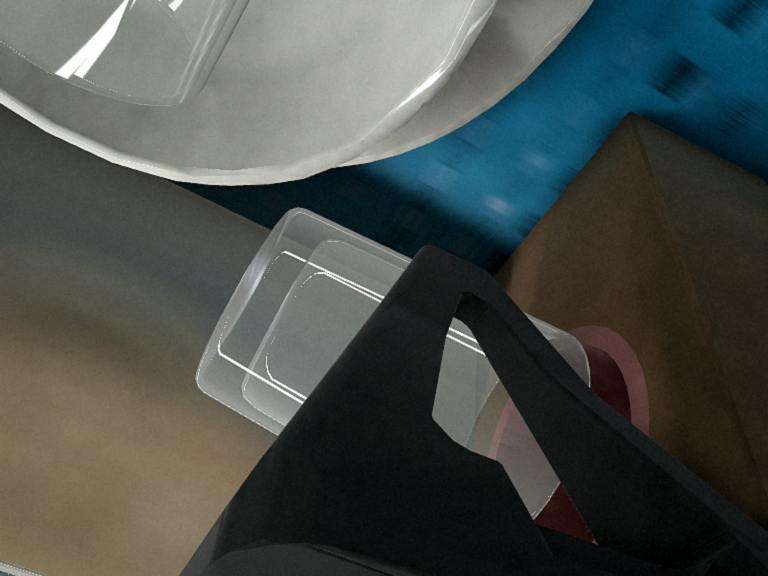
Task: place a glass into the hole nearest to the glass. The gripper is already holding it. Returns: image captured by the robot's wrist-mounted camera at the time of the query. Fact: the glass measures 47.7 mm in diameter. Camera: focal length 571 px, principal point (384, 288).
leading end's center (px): (515, 435)
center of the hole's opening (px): (550, 451)
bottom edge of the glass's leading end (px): (466, 544)
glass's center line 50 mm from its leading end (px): (302, 322)
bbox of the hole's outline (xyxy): [491, 344, 630, 574]
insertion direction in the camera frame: [0.91, 0.38, 0.17]
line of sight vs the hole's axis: 59.5 degrees
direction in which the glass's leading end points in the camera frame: [0.87, 0.48, 0.13]
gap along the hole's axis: 9 mm
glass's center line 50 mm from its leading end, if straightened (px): (290, 349)
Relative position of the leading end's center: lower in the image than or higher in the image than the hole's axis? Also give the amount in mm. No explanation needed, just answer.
higher, 1 mm
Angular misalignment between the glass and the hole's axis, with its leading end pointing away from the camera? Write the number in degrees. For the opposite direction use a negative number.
-1.2
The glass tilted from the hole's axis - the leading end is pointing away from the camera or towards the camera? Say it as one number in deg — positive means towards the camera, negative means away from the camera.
1.2
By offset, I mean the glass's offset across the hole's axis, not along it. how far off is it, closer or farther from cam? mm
closer, 1 mm
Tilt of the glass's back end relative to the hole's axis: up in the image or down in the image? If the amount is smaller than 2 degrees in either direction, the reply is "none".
up
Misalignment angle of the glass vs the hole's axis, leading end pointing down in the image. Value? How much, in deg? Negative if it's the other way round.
6.5
